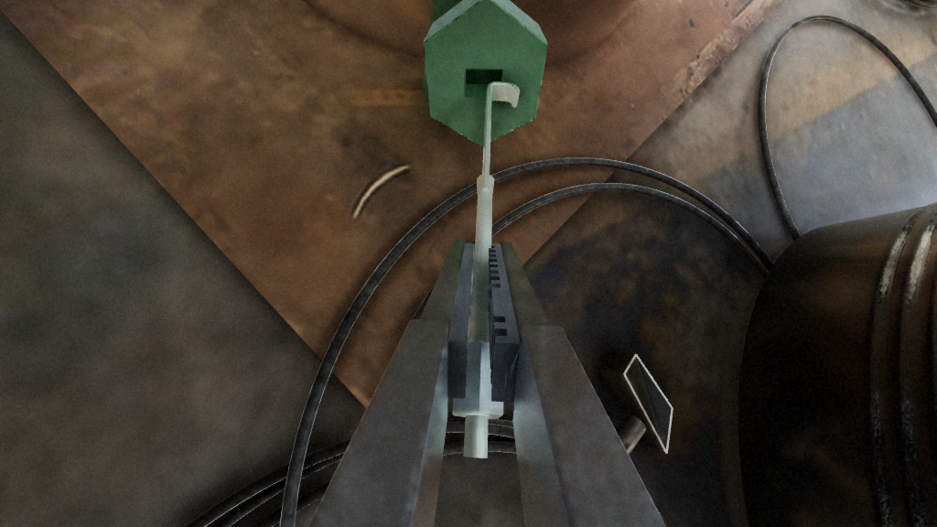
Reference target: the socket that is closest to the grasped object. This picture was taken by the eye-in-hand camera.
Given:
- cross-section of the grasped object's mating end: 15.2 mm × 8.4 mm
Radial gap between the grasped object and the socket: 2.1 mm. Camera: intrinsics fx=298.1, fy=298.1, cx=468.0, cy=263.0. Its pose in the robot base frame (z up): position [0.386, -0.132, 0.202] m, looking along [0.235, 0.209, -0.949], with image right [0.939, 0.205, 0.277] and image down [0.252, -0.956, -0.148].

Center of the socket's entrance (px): (483, 83)
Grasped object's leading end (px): (502, 90)
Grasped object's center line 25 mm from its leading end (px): (502, 121)
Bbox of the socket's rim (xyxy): [463, 68, 504, 98]
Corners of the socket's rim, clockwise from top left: (463, 68), (504, 69), (502, 98), (463, 97)
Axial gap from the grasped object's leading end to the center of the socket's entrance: 4.6 mm
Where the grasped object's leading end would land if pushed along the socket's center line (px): (501, 87)
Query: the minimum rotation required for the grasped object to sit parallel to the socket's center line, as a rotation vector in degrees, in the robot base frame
[-8, -1, -2]
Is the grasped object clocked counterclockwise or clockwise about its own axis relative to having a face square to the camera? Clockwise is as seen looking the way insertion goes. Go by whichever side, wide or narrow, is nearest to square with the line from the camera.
Clockwise
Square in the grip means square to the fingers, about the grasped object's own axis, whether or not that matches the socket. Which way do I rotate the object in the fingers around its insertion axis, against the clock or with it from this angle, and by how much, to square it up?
Against the clock, 3.1°
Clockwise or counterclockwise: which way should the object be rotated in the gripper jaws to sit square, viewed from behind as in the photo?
Counterclockwise
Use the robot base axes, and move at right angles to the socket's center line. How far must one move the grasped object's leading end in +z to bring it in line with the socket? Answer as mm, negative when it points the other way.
-1.6
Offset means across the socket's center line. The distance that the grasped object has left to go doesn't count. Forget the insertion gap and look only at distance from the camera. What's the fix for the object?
Move it toward the camera.
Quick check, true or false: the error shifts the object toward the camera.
False
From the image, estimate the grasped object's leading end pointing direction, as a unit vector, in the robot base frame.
[-0.04, 0.93, -0.36]
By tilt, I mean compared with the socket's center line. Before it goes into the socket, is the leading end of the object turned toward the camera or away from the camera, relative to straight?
toward
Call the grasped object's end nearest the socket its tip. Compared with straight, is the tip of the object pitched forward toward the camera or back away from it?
The tip is pitched forward toward the camera.
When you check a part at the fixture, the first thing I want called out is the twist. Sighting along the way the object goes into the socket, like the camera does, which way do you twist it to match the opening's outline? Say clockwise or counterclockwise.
counterclockwise
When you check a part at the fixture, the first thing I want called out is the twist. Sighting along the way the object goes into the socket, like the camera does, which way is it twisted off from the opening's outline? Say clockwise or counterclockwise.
clockwise
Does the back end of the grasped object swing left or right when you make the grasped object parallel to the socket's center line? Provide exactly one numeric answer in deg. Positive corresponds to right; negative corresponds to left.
+1.8
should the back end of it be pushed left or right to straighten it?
right
